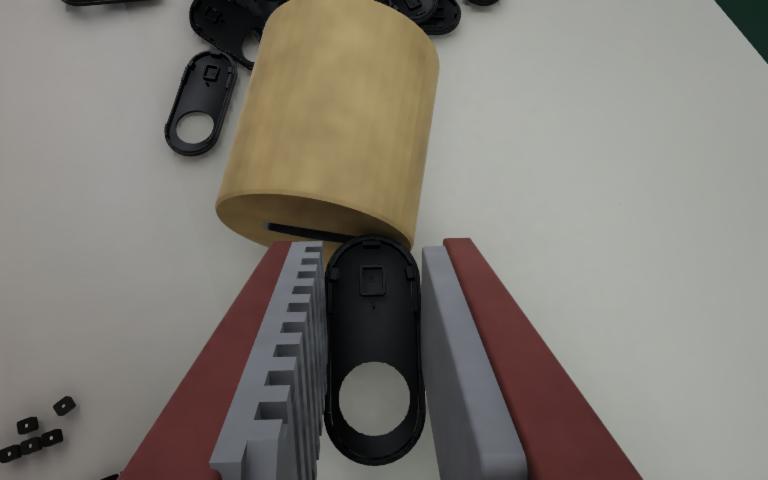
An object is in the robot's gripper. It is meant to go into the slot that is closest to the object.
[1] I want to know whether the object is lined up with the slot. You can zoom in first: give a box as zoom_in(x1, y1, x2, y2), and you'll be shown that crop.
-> zoom_in(250, 120, 590, 460)
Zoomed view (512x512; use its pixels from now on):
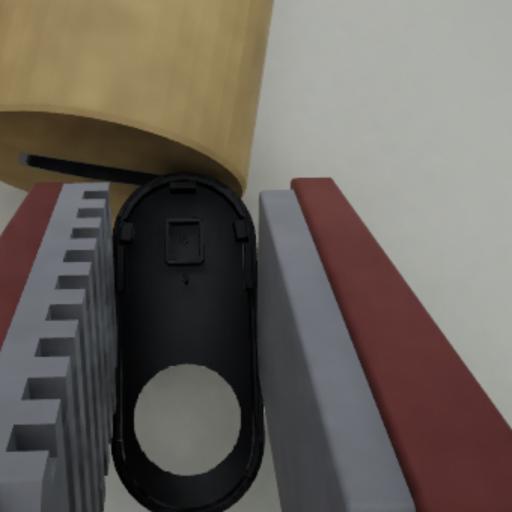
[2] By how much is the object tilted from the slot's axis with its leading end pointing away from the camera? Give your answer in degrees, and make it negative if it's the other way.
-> -2
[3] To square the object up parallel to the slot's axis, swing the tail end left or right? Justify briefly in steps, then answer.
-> Leading end at (182, 171)
30 mm back along its center line: (188, 489)
If it were straight, that would be at (127, 486)
The difference has a component of 61.4 px right
At about 11.06 px/mm, that's 61.4 / 11.06 = 5.6 mm
Its tail end leans asin(5.6 / 30) = 11° that way, so its leading end points left
So: Left
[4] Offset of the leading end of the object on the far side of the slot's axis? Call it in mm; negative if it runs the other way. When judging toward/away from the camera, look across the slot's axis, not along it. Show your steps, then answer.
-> Leading end at (182, 171), slot at (97, 172)
Gap along the axis ≈ 0.2 mm
Pushed straight in, it lands at (183, 169)
Its miss has a component of 19.0 px towards the camera
Scale that way ≈ 2.97 px/mm
Offset = 19.0 / 2.97 = 6.4 mm
So: -6.4
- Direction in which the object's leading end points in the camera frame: [-0.02, -0.97, 0.26]
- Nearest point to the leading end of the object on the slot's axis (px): (97, 174)
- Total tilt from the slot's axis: 11°
